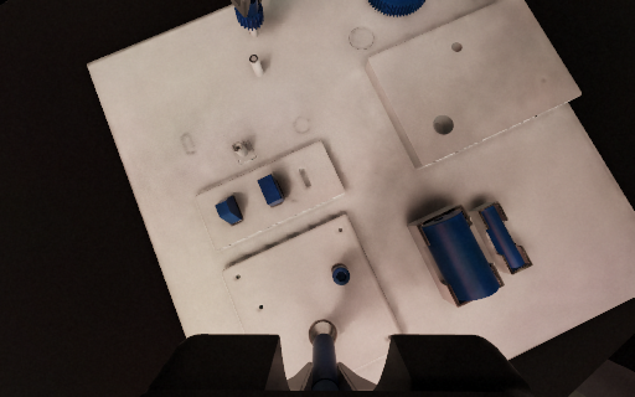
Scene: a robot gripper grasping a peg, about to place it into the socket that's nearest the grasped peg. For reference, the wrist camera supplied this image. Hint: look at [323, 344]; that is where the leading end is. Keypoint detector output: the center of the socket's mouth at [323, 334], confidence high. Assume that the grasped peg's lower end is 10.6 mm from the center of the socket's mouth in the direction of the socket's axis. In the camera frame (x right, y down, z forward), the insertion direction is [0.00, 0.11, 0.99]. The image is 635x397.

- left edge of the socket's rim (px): [310, 335]

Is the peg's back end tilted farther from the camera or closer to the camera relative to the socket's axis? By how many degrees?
0°
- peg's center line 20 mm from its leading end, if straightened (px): [324, 360]
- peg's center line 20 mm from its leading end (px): [324, 360]
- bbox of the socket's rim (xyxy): [311, 321, 335, 347]
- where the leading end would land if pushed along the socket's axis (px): [323, 337]
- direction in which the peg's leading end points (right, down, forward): [0.01, 0.11, 0.99]

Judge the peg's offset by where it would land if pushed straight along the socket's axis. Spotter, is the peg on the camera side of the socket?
No

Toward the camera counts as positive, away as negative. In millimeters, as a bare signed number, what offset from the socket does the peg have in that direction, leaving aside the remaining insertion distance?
-1.9
